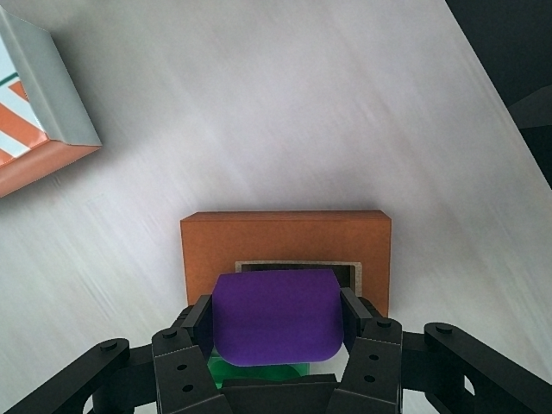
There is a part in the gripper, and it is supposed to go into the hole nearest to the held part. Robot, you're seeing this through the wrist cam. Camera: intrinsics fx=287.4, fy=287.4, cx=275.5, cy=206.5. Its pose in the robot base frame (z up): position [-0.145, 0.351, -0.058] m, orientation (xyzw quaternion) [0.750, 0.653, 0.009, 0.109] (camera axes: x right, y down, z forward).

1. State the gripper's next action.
Swing the part's back end 9° to the left and 2° toward the viewer, pivoting on its leading end. Move the part 11 mm to the right and 2 mm toward the viewer. Then guide it straight in.
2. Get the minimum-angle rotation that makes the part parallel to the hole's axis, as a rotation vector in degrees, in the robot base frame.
[8, -5, 0]
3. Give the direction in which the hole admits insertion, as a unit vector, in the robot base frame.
[0.00, 0.00, -1.00]
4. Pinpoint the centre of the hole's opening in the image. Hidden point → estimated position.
(297, 291)
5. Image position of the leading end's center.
(276, 294)
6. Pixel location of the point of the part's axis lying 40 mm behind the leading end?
(279, 345)
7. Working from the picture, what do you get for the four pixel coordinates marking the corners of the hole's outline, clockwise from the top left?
(240, 262), (355, 264), (355, 320), (243, 315)
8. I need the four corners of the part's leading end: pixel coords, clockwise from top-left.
(219, 271), (332, 267), (331, 316), (223, 321)
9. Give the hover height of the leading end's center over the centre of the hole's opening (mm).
5 mm
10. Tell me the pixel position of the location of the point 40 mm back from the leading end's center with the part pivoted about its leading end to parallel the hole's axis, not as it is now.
(265, 339)
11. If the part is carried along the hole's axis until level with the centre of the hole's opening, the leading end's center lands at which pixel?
(278, 290)
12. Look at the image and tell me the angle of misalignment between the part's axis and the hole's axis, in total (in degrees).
9°
